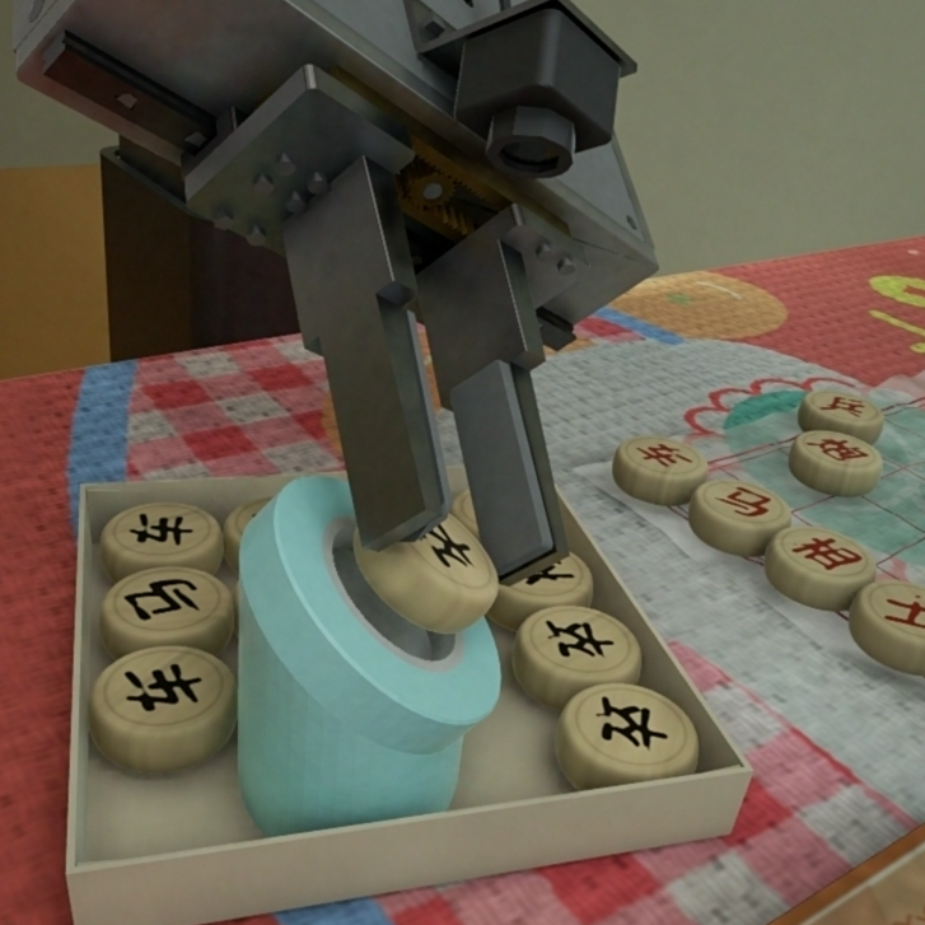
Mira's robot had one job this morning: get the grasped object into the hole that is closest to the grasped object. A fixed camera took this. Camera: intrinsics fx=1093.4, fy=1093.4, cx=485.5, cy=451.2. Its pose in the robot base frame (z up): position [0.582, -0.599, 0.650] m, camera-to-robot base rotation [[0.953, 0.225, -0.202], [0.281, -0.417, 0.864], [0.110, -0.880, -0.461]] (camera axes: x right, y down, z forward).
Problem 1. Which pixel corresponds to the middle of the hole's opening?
[395, 591]
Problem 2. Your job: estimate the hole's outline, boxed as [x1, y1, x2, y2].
[332, 526, 455, 661]
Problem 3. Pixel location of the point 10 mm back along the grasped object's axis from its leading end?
[440, 546]
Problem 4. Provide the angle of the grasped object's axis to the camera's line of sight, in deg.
63 deg
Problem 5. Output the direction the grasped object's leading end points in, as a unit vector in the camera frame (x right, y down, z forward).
[-0.63, 0.70, 0.32]
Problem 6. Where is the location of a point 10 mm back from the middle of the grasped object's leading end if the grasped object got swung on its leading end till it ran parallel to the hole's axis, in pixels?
[444, 549]
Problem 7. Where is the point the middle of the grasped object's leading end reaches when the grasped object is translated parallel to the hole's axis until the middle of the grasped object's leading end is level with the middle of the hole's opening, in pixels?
[402, 587]
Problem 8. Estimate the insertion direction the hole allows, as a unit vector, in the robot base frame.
[-0.59, -0.19, -0.78]
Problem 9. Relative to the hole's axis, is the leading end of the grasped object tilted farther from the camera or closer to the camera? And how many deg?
Farther, 1 deg
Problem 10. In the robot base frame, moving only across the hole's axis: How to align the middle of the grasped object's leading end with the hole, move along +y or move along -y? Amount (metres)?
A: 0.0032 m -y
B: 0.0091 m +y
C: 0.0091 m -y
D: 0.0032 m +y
A
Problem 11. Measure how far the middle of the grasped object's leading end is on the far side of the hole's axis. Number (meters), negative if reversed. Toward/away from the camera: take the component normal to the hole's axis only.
0.0033
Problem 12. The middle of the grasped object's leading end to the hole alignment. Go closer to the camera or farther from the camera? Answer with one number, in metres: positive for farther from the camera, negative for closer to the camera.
-0.0033
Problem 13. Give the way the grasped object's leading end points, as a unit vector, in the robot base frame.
[-0.51, -0.19, -0.84]
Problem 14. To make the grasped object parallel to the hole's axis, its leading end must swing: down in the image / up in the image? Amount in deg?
Up, 6 deg
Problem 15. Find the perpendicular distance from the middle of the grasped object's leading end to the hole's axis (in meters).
0.0033 m
